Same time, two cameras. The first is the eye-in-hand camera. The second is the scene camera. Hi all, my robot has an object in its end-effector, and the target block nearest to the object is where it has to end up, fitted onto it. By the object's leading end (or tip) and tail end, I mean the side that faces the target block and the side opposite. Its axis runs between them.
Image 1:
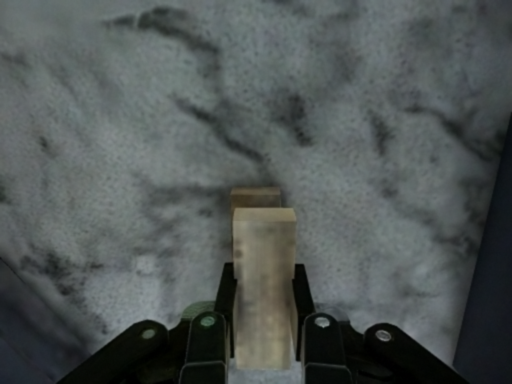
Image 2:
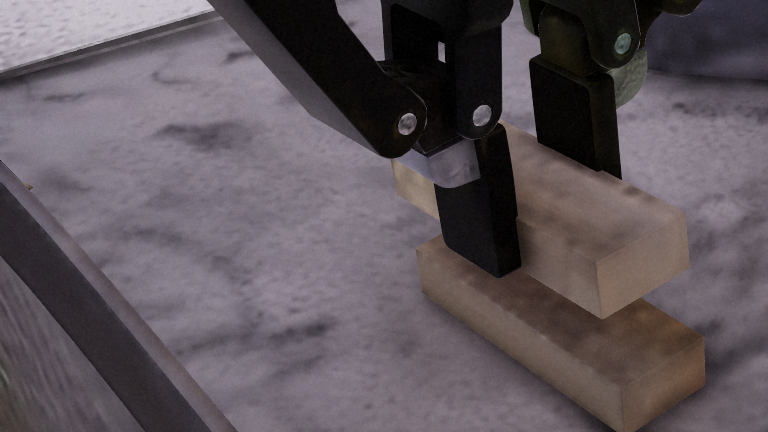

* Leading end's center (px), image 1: [263, 282]
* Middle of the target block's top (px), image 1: [256, 263]
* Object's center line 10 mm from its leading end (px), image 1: [263, 295]
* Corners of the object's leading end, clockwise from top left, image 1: [235, 207], [293, 207], [287, 346], [238, 345]
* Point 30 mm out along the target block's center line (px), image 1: [255, 295]
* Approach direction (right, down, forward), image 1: [0.01, -0.27, 0.96]
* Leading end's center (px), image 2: [534, 229]
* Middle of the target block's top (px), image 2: [551, 289]
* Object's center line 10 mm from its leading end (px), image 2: [529, 193]
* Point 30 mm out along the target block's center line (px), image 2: [541, 184]
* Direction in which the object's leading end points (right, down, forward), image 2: [0.17, 0.83, 0.52]
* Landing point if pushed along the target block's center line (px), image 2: [541, 296]
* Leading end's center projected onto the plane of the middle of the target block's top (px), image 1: [263, 262]
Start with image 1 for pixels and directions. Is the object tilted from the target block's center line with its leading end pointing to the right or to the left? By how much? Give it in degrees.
0 degrees
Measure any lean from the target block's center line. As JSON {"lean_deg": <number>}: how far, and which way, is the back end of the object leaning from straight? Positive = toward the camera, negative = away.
{"lean_deg": -3}
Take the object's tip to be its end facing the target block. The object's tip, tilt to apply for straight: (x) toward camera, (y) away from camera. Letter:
y
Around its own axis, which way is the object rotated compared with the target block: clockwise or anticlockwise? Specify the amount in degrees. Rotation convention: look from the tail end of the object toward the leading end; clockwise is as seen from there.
1 degree clockwise
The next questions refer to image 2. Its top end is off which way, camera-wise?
Away from the camera.
